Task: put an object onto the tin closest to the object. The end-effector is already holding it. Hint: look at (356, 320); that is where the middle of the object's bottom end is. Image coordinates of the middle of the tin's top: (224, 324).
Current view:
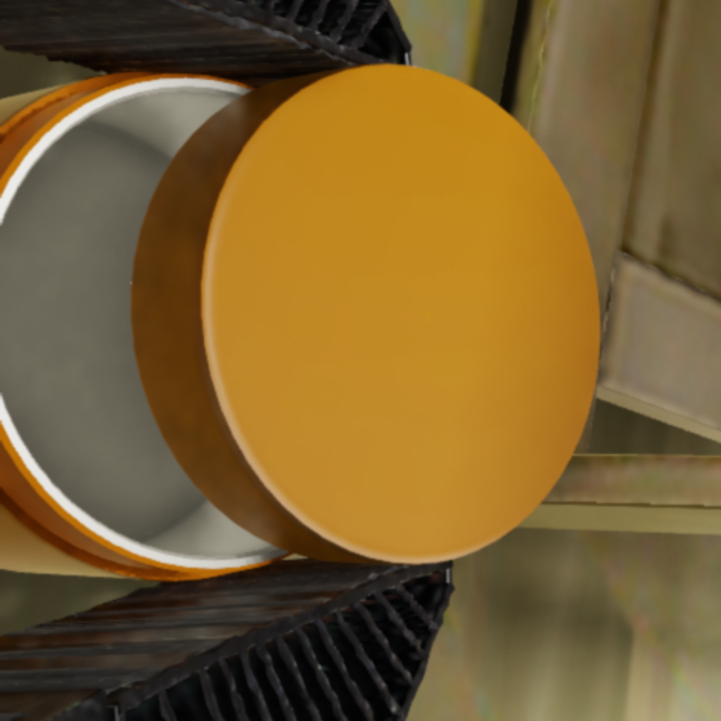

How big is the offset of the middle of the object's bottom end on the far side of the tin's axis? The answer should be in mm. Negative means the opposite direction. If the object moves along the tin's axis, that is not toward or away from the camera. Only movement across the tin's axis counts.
14.8
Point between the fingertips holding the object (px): (331, 322)
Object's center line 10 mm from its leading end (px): (420, 316)
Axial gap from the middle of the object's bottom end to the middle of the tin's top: 1.6 mm
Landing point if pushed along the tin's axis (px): (346, 320)
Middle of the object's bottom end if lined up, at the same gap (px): (234, 323)
